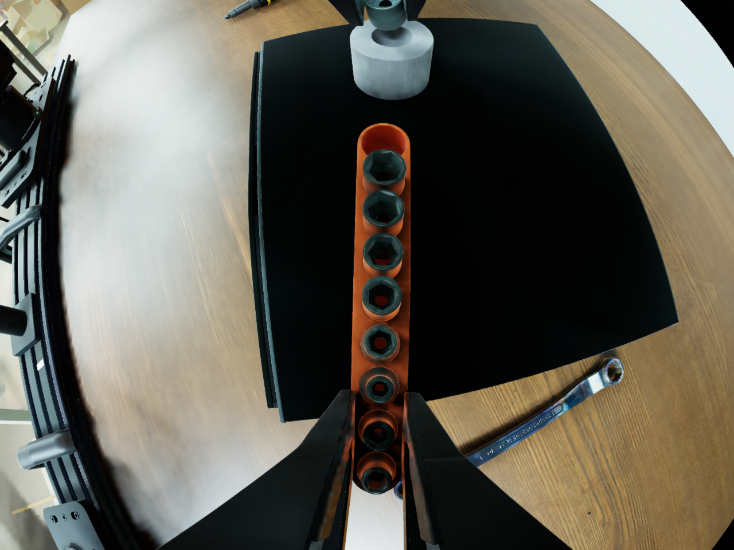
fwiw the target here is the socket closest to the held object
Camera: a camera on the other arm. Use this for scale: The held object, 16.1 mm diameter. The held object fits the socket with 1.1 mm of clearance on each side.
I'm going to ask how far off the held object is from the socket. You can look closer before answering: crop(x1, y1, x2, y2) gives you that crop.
crop(330, 0, 430, 100)
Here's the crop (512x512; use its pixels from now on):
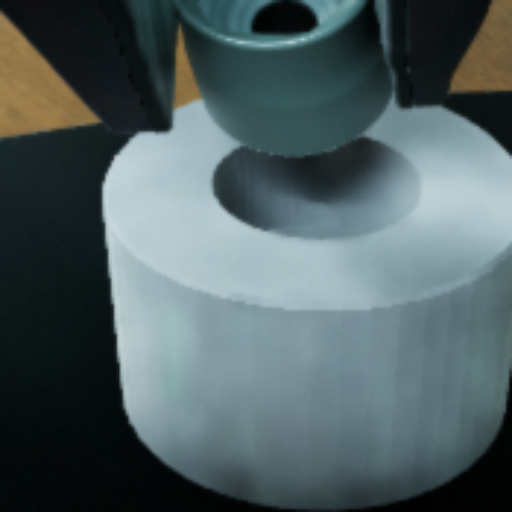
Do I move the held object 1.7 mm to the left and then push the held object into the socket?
Not yet. That move goes the wrong way. Tilt the held object's top 5.7° to the right and 29.8° further from the camera, pivoting on its bottom. Move the held object 1.7 mm to the right. Then push it straight in.
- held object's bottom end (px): [297, 80]
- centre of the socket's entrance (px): [317, 182]
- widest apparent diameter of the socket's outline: 211 px
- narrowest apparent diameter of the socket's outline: 109 px
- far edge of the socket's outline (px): [317, 129]
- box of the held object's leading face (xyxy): [201, 4, 395, 159]
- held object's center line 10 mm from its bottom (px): [284, 23]
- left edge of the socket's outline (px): [211, 181]
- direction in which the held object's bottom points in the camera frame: [0.16, -0.25, 0.96]
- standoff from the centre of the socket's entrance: 11.6 mm
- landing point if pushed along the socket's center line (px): [297, 186]
